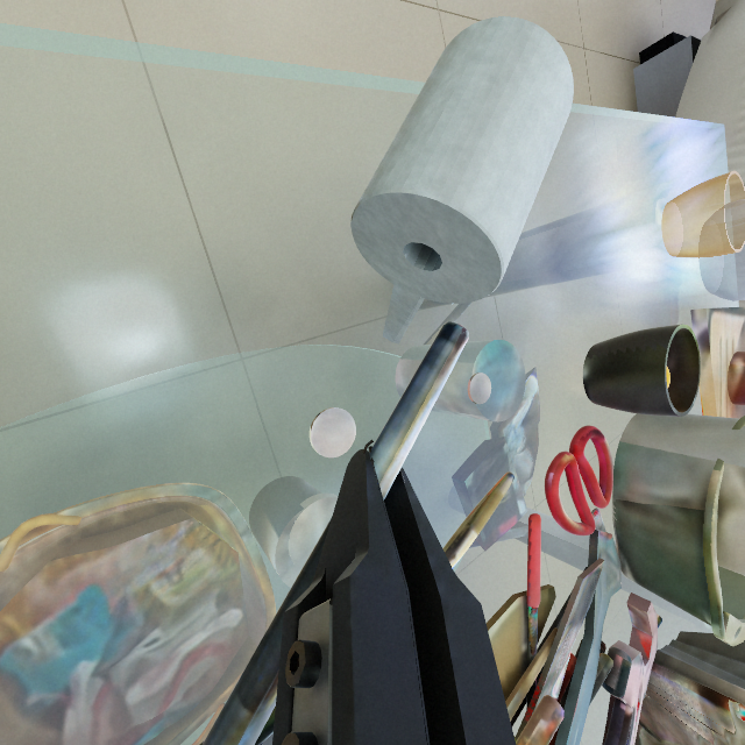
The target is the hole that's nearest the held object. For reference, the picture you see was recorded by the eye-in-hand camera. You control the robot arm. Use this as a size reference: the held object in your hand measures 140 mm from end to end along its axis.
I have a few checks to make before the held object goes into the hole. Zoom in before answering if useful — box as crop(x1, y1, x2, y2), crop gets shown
crop(350, 210, 630, 490)
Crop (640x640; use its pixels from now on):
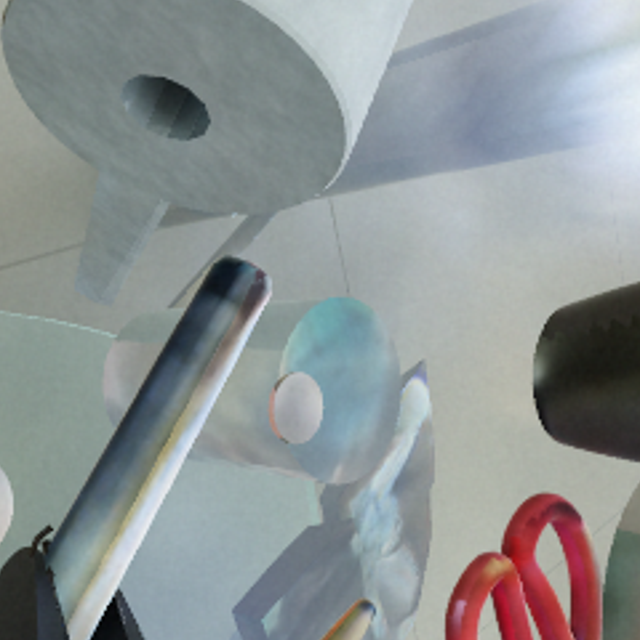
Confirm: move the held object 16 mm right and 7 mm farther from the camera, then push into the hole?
No. That move goes the wrong way. Swing the held object's tail end 4 degrees right and 16 degrees closer to the camera, pivoting on its leading end. Move the held object 16 mm left and 7 mm farther from the camera. Then guide it straight in.
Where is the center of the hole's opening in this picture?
[164, 109]
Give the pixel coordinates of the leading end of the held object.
[249, 263]
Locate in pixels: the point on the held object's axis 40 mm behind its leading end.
[69, 587]
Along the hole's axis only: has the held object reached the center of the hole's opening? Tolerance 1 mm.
no
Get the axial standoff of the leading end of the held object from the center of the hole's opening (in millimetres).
18 mm
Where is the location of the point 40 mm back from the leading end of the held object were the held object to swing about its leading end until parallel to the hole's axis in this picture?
[97, 618]
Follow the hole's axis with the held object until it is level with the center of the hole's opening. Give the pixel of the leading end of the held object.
[306, 129]
